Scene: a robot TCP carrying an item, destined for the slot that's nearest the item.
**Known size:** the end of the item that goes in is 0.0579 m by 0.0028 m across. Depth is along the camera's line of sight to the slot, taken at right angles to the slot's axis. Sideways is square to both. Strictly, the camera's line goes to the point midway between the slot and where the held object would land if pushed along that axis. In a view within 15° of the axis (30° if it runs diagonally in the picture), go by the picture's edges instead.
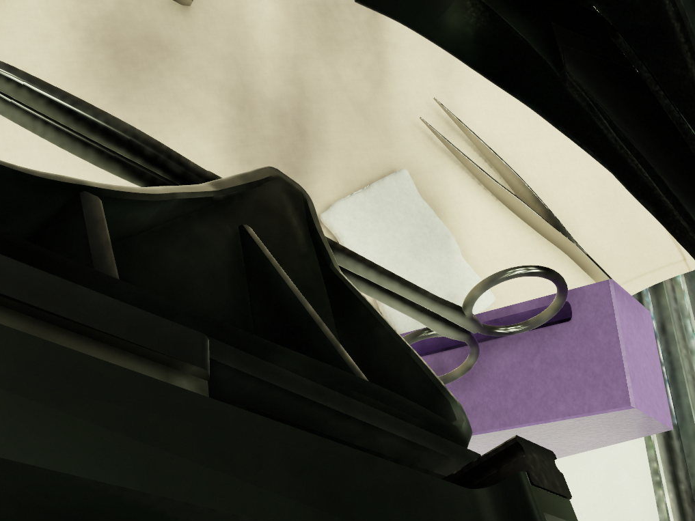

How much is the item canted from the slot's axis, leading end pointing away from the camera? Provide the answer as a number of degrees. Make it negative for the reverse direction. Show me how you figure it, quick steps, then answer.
Leading end at [502, 347]
50 mm back along its center line: [388, 288]
If it were straight, that would be at [407, 296]
The difference has a component of 22.1 px away from the camera
At about 3.2 px/mm, that's 22.1 / 3.2 = 6.9 mm
Its tail end leans asin(6.9 / 50) = 8° that way, so its leading end points toward the camera
Final answer: -8
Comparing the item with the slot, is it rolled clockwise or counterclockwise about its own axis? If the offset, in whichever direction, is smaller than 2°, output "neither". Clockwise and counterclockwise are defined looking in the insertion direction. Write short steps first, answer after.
Across its leading end, its midline runs from [445, 384] to [563, 308]
Matched to the slot, that would run from [442, 364] to [568, 328]
So it's rolled about 18° counterclockwise
Final answer: Counterclockwise
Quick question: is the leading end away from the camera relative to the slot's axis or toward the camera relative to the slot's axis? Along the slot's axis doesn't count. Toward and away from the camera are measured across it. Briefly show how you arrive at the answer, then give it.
Leading end at [502, 347], slot at [476, 333]
Gap along the axis ≈ 7.5 mm
Pushed straight in, it lands at [513, 354]
Its miss has a component of 42.7 px toward the camera
Scale that way ≈ 2.92 px/mm
Offset = 42.7 / 2.92 = 14.6 mm
Final answer: Toward
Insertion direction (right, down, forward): [0.60, 0.32, 0.73]
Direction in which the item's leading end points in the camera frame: [0.69, 0.36, 0.63]
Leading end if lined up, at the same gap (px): [464, 327]
